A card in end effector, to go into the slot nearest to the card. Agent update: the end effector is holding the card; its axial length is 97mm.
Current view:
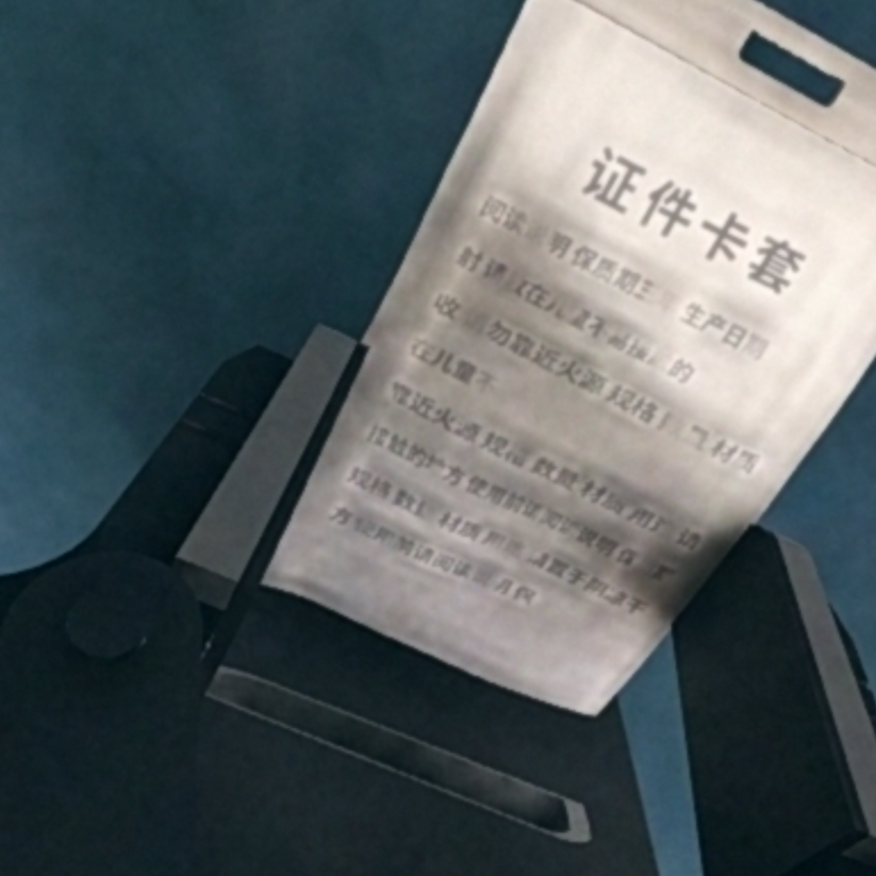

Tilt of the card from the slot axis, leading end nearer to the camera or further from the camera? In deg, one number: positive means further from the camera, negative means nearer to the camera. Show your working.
If it were straight, the card would be seen about 52° from end-on
It's seen about 47° from end-on
Its rear end leans 52 - 47 = 5° nearer to the camera, so its leading end points further from the camera
Final answer: +5

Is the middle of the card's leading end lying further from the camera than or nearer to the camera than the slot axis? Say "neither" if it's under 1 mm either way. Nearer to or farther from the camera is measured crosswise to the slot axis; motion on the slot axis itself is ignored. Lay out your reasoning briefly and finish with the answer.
Leading end at (430, 651), slot at (387, 749)
Gap along the axis ≈ 12.8 mm
Pushed straight in, it lands at (393, 714)
Its miss has a component of 31.8 px further from the camera
Scale that way ≈ 5.41 px/mm
Offset = 31.8 / 5.41 = 5.9 mm
Final answer: further

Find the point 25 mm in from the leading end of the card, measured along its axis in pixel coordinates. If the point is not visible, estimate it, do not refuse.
(506, 526)

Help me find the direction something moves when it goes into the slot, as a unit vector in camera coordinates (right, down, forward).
[-0.46, 0.86, 0.23]

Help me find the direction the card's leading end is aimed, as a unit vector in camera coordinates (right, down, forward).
[-0.44, 0.84, 0.31]

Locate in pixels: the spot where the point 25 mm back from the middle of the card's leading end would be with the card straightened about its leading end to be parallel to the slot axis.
(508, 518)
